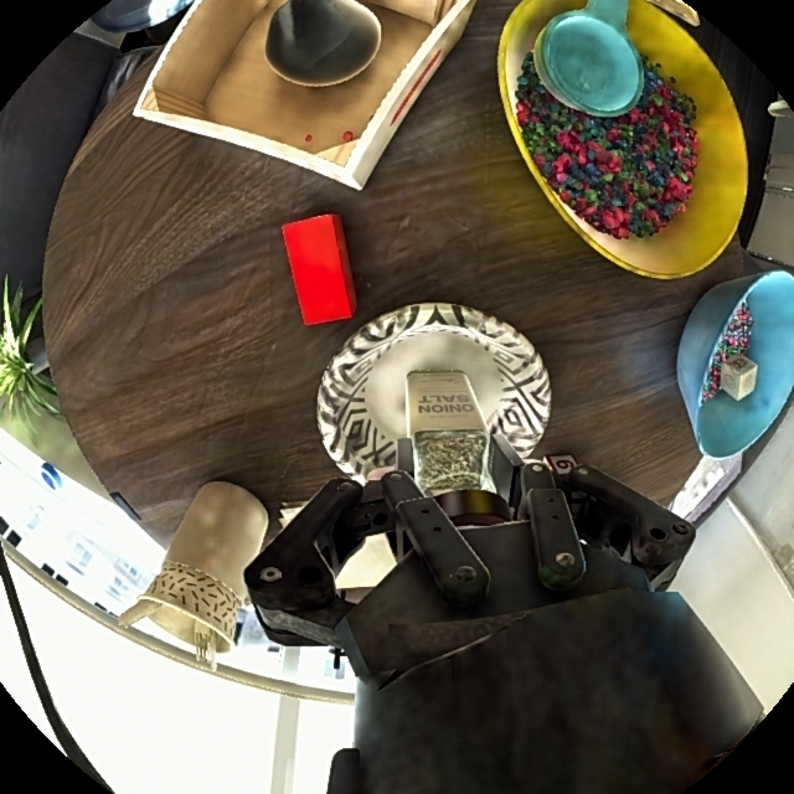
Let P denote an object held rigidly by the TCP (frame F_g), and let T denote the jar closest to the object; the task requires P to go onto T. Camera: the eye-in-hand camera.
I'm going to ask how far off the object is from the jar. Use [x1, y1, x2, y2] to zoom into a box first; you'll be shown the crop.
[360, 400, 520, 560]
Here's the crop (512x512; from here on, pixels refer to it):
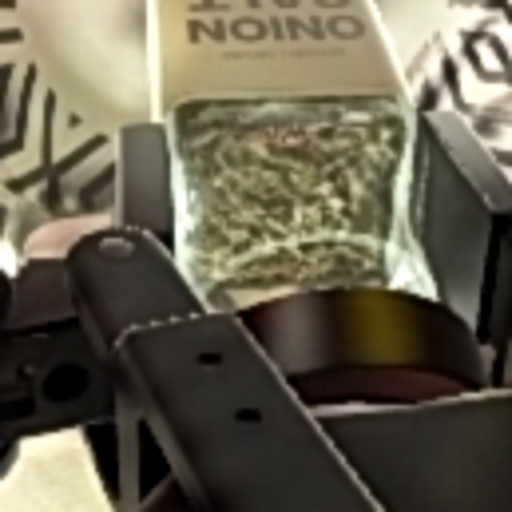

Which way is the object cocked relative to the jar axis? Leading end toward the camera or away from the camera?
toward

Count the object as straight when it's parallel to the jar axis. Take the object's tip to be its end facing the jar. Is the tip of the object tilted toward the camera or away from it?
toward

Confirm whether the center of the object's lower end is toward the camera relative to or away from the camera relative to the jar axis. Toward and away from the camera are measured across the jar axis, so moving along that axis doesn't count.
toward

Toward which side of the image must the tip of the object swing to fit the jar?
Left

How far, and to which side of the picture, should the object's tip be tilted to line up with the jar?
2° to the left

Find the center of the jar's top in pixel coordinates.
(309, 327)

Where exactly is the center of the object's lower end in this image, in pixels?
(322, 389)

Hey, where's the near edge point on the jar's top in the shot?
(291, 234)

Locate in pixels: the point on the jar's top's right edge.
(438, 300)

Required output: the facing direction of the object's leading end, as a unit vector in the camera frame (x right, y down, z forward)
[0.01, -0.56, 0.83]

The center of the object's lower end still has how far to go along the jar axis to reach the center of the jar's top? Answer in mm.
14.3 mm

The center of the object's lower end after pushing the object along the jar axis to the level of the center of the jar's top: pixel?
(308, 313)

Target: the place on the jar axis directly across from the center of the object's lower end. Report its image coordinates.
(323, 402)

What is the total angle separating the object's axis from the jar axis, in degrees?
4
